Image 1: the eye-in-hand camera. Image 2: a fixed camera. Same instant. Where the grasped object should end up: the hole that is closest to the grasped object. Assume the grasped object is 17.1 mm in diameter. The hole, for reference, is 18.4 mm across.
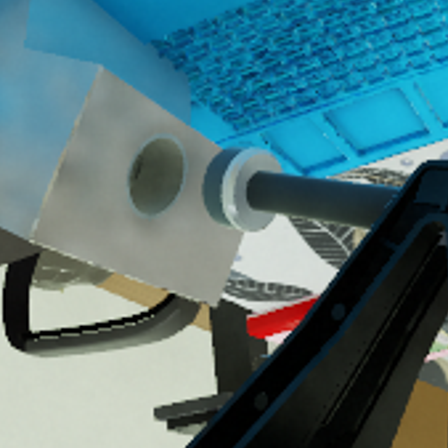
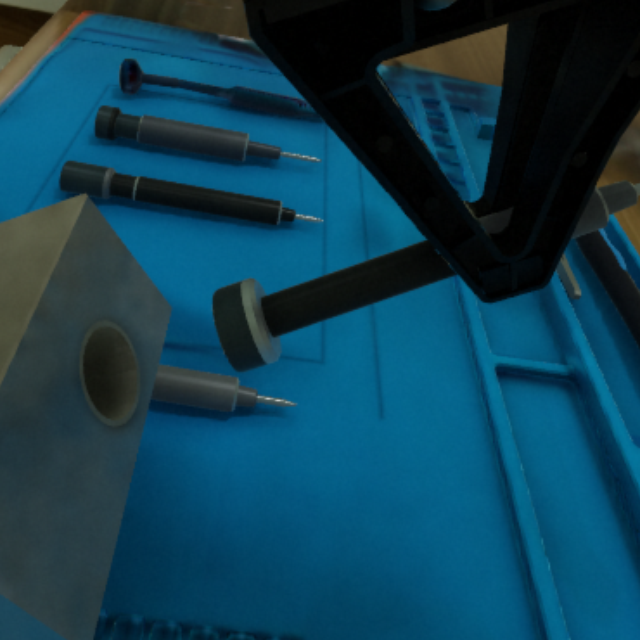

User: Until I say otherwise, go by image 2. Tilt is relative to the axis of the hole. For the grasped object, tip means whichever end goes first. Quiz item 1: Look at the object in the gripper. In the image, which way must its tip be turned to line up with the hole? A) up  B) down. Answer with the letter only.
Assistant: A

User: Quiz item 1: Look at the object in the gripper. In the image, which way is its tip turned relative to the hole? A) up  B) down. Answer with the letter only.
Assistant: B

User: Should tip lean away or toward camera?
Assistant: away

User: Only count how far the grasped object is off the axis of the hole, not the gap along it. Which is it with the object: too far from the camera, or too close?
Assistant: Too far from the camera, 4.7 mm.

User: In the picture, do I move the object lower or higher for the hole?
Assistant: Move it lower in the picture.

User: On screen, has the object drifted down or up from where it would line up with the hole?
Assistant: Up
